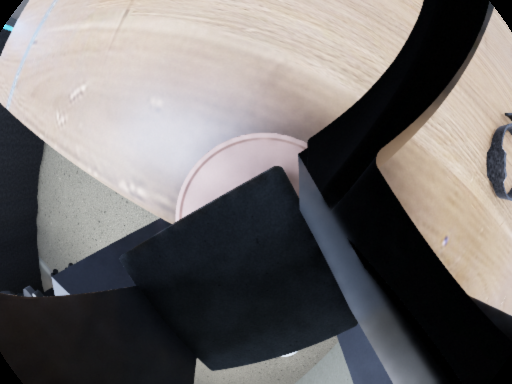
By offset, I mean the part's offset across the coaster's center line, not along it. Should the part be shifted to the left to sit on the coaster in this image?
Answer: No
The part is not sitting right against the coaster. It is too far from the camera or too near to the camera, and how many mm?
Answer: Too far from the camera, by 4.7 mm.
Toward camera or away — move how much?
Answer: 4.7 mm toward the camera.
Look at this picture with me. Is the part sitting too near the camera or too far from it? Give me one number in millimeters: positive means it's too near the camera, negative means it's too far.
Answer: -4.7 mm
